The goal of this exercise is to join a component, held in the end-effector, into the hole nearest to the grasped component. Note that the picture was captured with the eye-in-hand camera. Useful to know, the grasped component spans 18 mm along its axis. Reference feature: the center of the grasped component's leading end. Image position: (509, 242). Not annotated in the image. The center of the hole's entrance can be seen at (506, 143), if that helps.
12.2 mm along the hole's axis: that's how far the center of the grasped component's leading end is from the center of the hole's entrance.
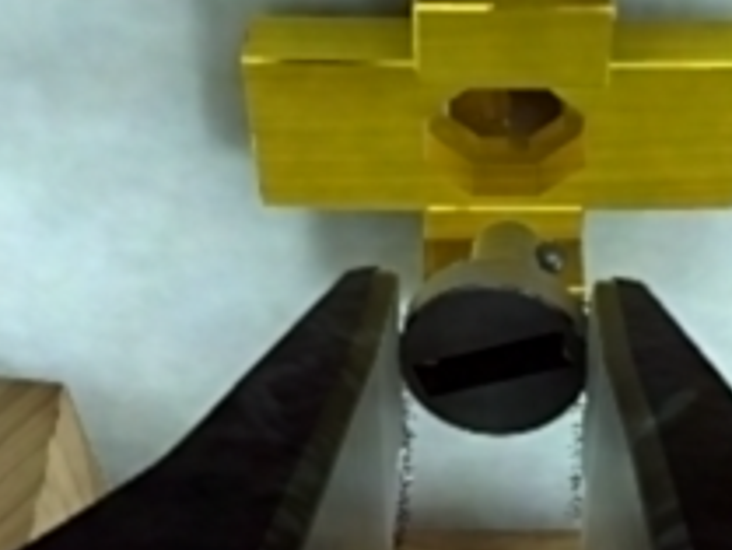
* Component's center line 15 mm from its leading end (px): (496, 340)
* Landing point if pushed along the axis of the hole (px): (507, 142)
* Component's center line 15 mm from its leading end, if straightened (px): (513, 385)

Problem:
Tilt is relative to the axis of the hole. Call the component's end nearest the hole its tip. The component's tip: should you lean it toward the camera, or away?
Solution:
toward

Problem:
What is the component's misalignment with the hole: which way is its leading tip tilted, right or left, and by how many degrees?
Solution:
Right, 5 degrees

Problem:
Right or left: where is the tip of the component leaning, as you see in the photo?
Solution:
right
